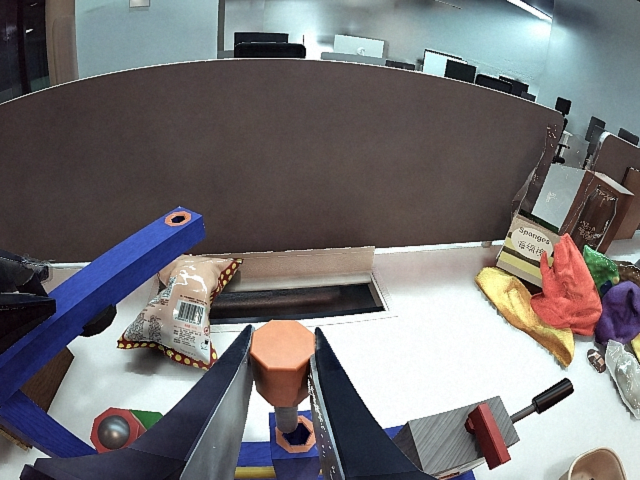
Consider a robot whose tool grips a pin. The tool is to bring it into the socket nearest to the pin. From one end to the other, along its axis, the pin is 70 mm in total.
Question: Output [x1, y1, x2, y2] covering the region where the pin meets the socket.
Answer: [260, 370, 360, 470]
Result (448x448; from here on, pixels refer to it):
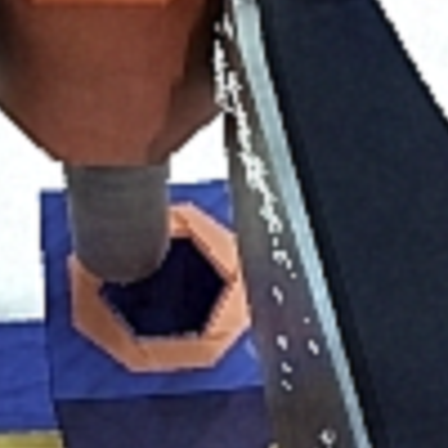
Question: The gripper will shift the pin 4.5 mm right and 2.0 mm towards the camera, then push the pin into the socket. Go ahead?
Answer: Not yet. Tilt the pin's rear end 2° towards the camera, pivoting on its leading end. Then make that move, and push it straight in.
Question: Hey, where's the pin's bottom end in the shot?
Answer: [121, 257]
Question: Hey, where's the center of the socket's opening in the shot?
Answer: [163, 286]
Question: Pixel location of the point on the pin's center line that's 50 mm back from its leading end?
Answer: [108, 26]
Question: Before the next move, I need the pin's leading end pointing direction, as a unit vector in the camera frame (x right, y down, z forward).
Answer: [-0.06, 0.83, 0.55]
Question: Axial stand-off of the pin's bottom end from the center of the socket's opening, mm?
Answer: 4.0 mm
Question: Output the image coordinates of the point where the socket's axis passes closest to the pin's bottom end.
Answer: [164, 274]
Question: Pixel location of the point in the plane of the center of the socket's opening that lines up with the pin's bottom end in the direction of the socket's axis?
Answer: [122, 269]
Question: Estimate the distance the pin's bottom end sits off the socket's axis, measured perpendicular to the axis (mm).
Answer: 4.9 mm
